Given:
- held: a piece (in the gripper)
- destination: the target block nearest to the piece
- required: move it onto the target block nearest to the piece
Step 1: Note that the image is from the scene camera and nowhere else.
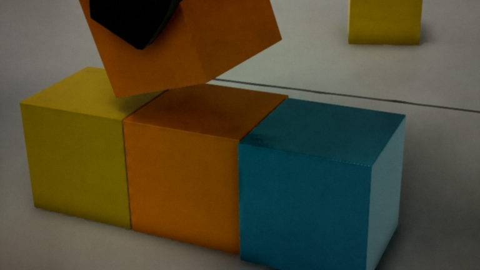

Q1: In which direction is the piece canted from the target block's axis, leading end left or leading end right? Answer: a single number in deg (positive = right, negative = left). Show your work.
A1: Leading end at x=199, y=68
10 mm back along its center line: x=189, y=39
If it were straight, that would be at x=198, y=38
The difference has a component of 9.2 px left
At about 3.19 px/mm, that's 9.2 / 3.19 = 2.9 mm
Its tail end leans asin(2.9 / 10) = 17° that way, so its leading end points right
So: +17
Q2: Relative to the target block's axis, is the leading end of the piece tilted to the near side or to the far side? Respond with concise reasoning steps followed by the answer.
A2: If it were straight, the piece would be seen about 71° from end-on
It's seen about 81° from end-on
Its tail end leans 81 - 71 = 10° to the far side, so its leading end points to the near side
So: Near side
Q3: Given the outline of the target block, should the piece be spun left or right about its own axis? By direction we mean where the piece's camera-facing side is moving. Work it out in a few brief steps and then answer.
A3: Across its leading end, its midline runs from x=156, y=76 to x=247, y=60
Matched to the target block, that would run from x=149, y=80 to x=253, y=55
So it's rolled about 12° left
So: Right
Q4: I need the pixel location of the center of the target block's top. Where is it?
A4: x=208, y=107
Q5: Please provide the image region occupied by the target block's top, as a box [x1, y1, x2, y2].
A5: [121, 79, 289, 140]
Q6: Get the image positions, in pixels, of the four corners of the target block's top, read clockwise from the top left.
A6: x=121, y=120, x=182, y=79, x=289, y=94, x=240, y=140
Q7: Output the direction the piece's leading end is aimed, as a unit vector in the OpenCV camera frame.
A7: [0.31, 0.92, 0.25]
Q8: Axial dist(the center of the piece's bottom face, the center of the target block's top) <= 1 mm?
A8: No
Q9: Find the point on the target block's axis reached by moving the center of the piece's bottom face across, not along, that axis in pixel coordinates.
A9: x=207, y=69
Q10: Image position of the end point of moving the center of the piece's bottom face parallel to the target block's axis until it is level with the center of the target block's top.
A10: x=201, y=106
